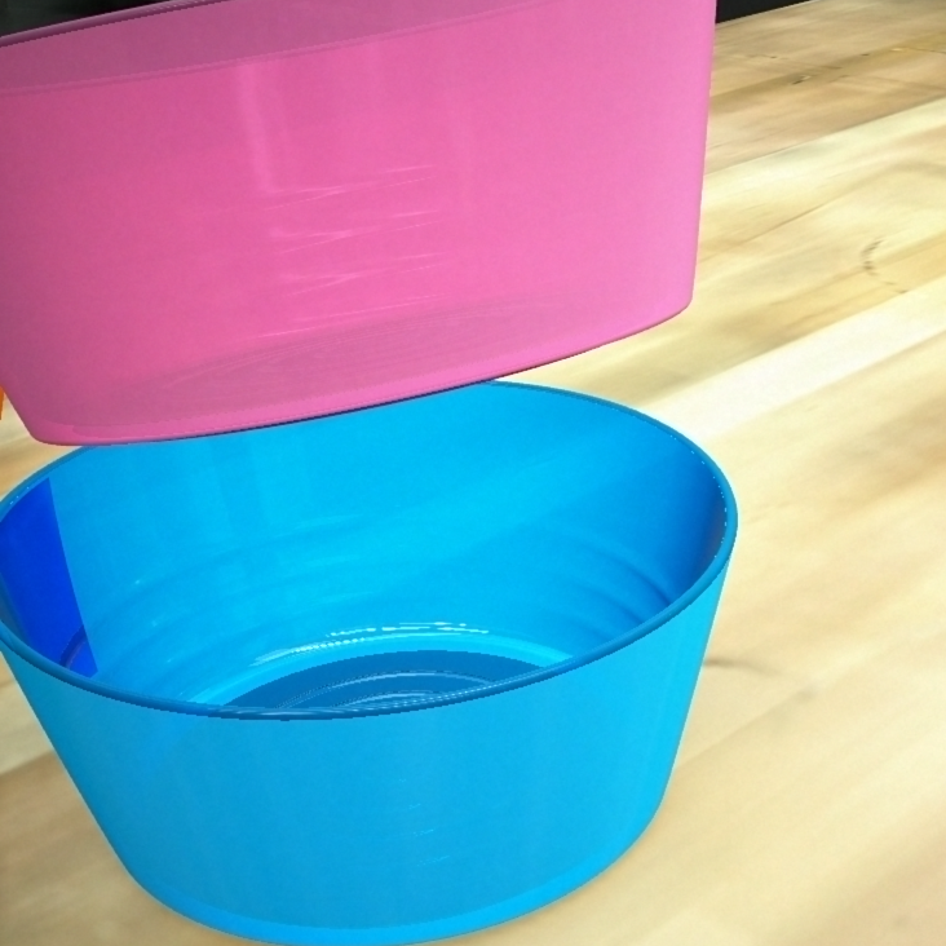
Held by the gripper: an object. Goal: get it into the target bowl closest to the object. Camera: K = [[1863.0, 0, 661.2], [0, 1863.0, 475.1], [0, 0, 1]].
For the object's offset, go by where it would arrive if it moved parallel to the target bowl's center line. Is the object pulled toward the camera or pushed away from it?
pulled
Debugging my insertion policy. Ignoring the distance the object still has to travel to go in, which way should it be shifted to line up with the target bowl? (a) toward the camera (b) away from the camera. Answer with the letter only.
b
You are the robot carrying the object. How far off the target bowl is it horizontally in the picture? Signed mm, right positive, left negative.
+4 mm
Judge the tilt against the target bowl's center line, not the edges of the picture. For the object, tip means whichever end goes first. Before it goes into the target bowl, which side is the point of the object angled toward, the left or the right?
It's angled toward the right.
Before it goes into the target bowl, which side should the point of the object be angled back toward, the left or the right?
It should be angled back toward the left.
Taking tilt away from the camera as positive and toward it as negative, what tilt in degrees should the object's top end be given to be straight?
-14°
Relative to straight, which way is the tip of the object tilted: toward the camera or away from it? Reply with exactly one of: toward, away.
toward
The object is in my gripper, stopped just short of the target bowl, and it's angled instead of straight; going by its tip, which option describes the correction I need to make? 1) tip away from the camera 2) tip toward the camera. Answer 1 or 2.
1
